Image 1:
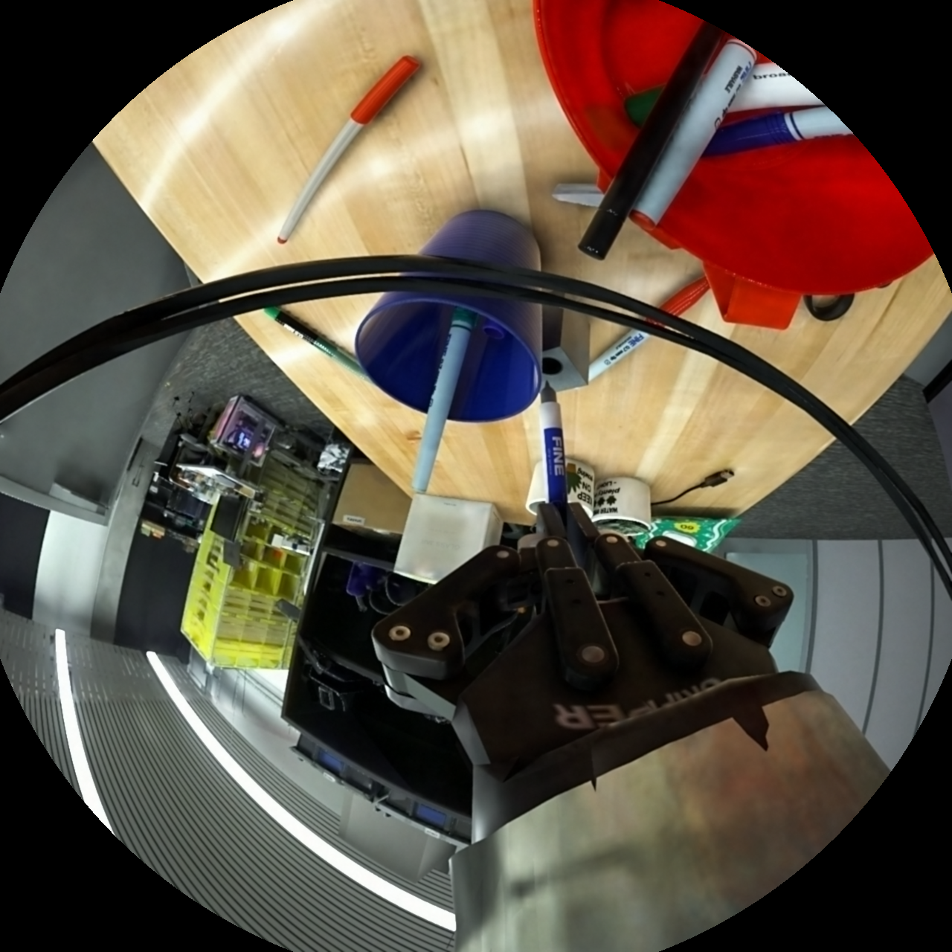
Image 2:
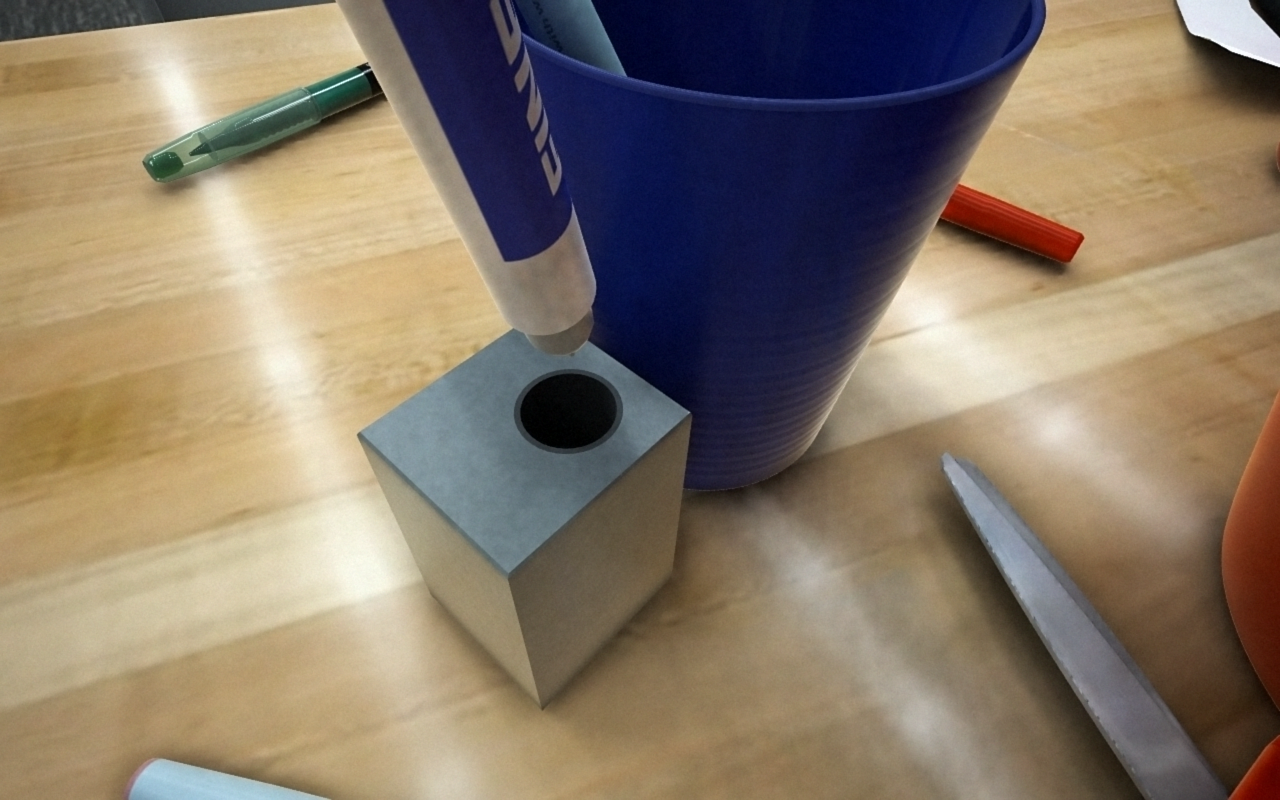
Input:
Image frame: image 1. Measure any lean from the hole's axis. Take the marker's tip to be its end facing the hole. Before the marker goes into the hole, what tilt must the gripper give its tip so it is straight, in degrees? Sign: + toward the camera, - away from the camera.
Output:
-11°

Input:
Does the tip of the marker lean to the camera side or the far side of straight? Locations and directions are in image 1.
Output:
It leans to the camera side, by 11°.

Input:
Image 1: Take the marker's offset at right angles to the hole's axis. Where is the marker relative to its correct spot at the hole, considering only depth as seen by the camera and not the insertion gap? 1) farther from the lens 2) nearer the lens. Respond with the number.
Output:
2

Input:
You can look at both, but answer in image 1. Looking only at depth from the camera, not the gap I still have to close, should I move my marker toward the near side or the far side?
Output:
Toward the far side.

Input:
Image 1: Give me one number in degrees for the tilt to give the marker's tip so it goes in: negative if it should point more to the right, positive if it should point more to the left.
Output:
-12°
